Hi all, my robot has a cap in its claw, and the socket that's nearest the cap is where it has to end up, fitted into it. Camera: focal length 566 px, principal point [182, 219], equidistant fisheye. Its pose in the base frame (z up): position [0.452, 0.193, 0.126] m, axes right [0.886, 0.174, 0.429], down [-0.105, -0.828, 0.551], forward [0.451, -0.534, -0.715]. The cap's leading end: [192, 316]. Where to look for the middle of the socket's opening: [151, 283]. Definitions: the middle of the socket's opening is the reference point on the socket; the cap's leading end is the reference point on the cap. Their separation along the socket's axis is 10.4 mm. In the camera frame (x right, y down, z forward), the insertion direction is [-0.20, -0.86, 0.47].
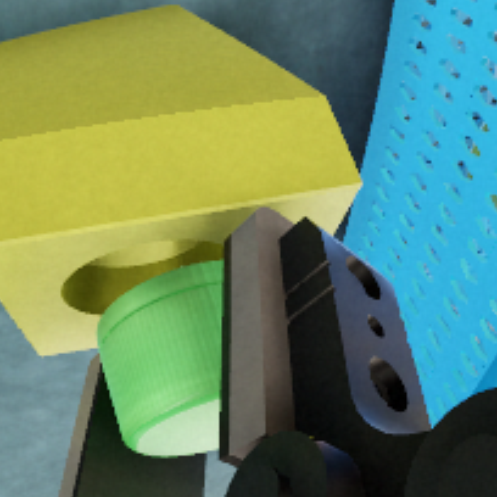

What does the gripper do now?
Tilt the cap's rear end 3.4 degrees left and 9.0 degrees farther from the camera, pivoting on its leading end. Move the cap 6 mm left and 8 mm farther from the camera. Then slide it straight in.

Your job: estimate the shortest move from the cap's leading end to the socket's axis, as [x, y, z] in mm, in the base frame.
[-1.7, -8.9, -4.5]

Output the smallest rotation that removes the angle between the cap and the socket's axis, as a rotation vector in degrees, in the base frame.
[10, 0, 1]

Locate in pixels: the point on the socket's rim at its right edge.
[239, 264]

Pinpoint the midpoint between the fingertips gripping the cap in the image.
[215, 345]

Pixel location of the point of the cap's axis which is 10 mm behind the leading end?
[209, 373]

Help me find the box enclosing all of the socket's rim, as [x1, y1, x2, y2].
[60, 240, 239, 316]

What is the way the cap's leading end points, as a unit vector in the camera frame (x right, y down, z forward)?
[-0.25, -0.76, 0.59]

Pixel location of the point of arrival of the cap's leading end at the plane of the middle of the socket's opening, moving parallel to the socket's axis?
[179, 257]

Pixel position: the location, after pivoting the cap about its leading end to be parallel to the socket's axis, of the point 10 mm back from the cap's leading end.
[206, 377]

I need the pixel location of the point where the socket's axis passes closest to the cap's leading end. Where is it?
[162, 338]
